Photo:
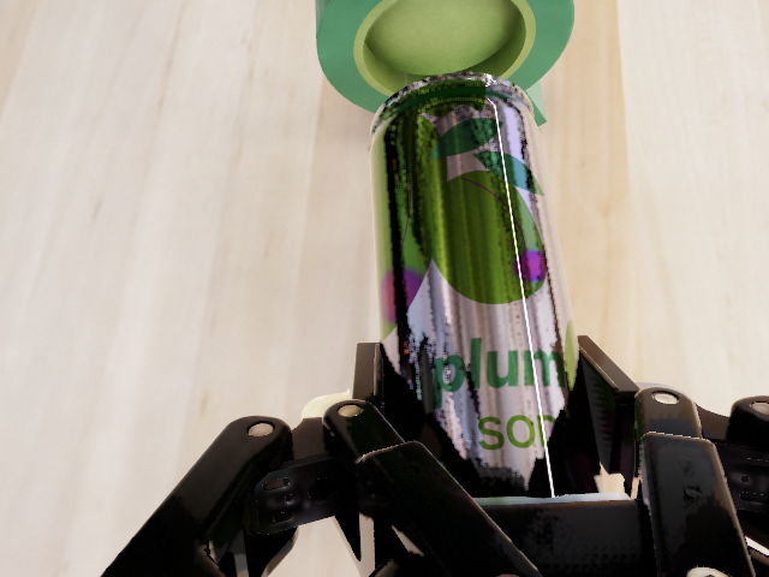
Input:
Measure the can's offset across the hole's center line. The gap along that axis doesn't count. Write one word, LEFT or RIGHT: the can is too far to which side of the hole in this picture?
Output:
LEFT
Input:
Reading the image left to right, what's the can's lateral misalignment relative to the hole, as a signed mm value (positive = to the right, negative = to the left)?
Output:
-0.7 mm
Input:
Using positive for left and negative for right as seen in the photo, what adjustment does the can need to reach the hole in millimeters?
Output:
-0.7 mm
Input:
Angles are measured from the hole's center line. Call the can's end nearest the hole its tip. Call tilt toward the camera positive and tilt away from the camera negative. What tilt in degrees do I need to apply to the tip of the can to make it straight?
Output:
+3°
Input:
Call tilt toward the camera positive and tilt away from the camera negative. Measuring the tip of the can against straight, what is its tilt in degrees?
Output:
-3°
